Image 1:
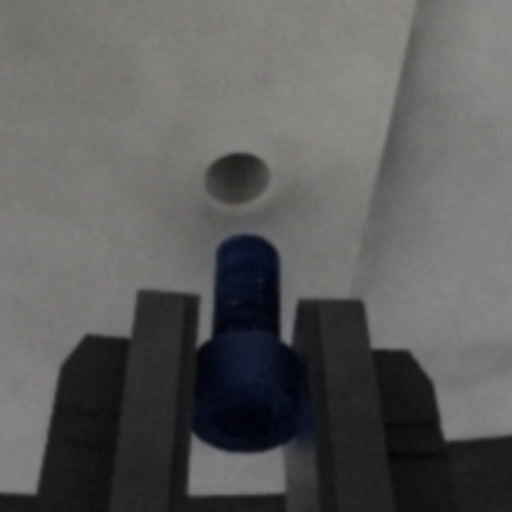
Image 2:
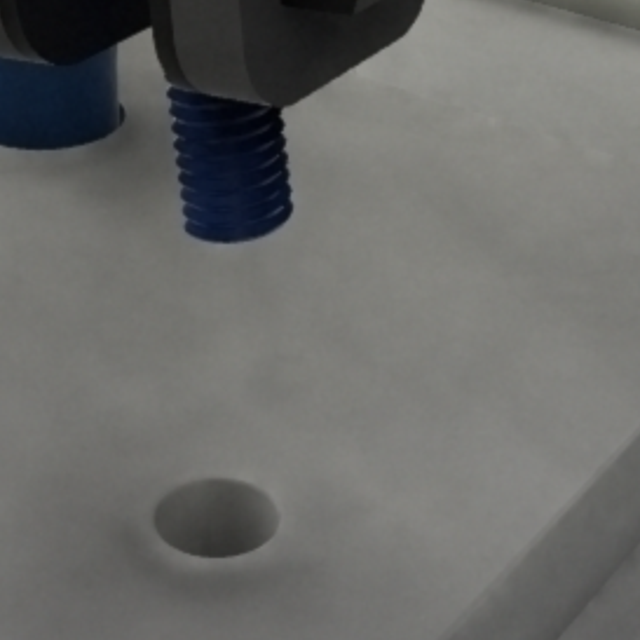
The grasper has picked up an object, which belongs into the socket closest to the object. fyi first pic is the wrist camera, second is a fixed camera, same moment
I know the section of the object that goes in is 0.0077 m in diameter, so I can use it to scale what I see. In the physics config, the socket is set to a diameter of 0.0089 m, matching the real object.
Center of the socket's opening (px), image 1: [237, 179]
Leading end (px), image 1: [248, 256]
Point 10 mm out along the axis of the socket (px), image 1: [246, 224]
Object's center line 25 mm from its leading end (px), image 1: [244, 409]
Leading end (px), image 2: [239, 221]
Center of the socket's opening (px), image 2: [217, 514]
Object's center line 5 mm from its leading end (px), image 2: [231, 156]
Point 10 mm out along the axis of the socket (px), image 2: [218, 401]
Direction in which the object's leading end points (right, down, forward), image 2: [0.08, 0.93, 0.37]
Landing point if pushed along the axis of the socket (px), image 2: [235, 473]
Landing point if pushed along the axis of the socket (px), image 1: [227, 152]

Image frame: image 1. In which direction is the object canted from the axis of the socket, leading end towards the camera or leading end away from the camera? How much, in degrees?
Away, 1.7 degrees

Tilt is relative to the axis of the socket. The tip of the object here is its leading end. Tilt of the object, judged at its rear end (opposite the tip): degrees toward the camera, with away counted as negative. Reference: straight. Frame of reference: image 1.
1.7°

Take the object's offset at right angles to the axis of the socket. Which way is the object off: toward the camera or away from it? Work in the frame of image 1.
Toward the camera, 5.0 mm.

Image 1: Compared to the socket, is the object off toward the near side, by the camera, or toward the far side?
Toward the near side, 5.0 mm.

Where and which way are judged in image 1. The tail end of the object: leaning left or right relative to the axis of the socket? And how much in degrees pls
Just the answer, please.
Left, 8.2 degrees

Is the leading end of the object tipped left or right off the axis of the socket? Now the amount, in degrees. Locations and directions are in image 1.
Right, 8.2 degrees

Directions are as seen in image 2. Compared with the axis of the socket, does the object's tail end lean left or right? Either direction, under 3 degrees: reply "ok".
Left
